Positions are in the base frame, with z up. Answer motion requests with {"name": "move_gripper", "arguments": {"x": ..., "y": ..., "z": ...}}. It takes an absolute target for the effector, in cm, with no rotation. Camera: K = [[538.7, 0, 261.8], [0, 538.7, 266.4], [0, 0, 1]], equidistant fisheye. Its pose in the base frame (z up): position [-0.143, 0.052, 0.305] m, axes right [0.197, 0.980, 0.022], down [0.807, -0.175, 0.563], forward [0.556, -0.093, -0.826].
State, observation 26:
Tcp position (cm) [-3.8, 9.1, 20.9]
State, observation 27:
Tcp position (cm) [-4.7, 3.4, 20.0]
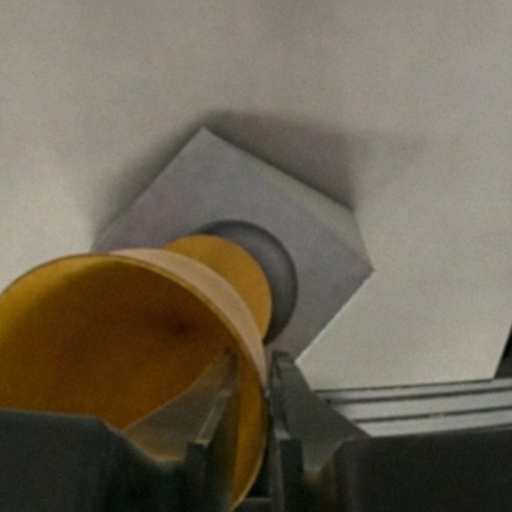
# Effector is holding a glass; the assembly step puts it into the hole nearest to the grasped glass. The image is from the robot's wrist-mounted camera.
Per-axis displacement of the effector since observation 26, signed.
[-0.9, -5.7, -0.9]
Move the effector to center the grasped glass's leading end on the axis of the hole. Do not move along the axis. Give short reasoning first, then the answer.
Now at [-4.7, 3.4, 20.0]
Move by [-0.6, 1.4, -0.5]
x: -4.7 - 0.6 = -5.3
y: 3.4 + 1.4 = 4.8
z: 20.0 - 0.5 = 19.5
Answer: {"name": "move_gripper", "arguments": {"x": -5.3, "y": 4.8, "z": 19.5}}
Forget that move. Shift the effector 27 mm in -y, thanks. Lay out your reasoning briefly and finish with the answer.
Now at [-4.7, 3.4, 20.0]
Move by [0.0, -2.7, 0.0]
x: -4.7 + 0.0 = -4.7
y: 3.4 - 2.7 = 0.7
z: 20.0 + 0.0 = 20.0
Answer: {"name": "move_gripper", "arguments": {"x": -4.7, "y": 0.7, "z": 20.0}}
